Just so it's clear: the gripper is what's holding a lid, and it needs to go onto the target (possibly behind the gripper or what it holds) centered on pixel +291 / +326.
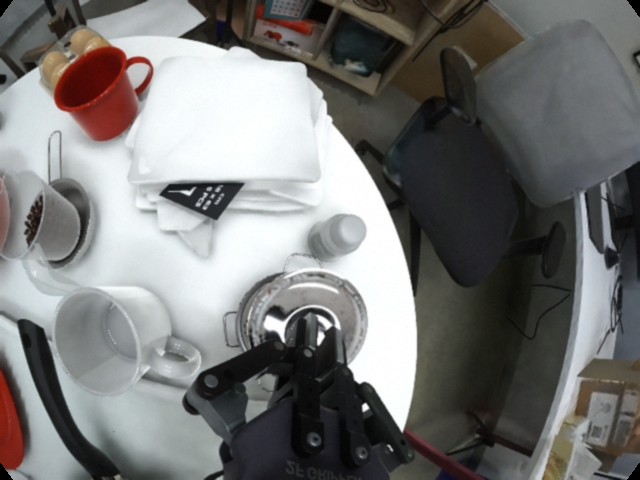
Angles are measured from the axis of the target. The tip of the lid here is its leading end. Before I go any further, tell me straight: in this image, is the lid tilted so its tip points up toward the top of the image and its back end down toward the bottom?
Yes

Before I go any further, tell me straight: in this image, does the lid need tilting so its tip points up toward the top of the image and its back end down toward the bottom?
No

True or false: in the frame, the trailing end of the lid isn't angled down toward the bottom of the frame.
False

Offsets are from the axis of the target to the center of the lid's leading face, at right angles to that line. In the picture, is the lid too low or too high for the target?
It's too high in the picture.

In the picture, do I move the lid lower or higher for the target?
Move it lower in the picture.

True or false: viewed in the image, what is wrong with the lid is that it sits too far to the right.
True

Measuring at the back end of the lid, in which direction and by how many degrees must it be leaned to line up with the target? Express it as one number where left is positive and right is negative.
-4°

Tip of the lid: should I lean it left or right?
Left.

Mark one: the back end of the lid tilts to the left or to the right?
left
